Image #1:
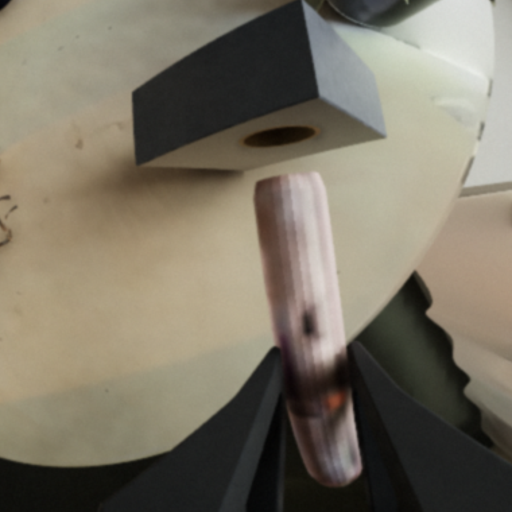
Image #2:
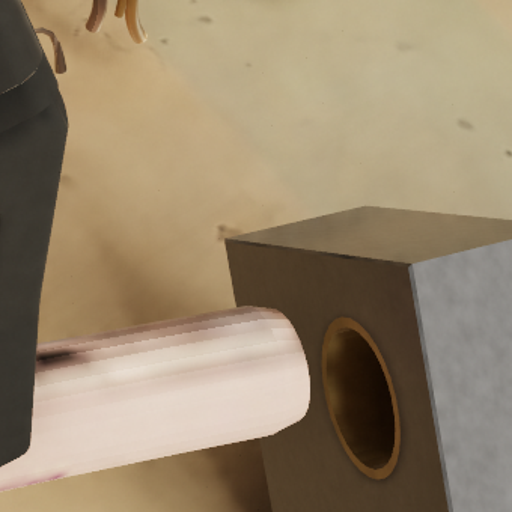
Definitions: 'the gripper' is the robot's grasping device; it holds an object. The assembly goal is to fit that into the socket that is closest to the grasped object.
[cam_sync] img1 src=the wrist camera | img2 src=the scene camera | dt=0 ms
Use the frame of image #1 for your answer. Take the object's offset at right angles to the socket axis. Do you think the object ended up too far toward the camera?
Yes
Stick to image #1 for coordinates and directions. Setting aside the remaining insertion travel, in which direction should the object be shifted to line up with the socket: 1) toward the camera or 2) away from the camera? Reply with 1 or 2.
2
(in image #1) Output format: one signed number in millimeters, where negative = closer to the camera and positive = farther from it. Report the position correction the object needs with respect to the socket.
13.2
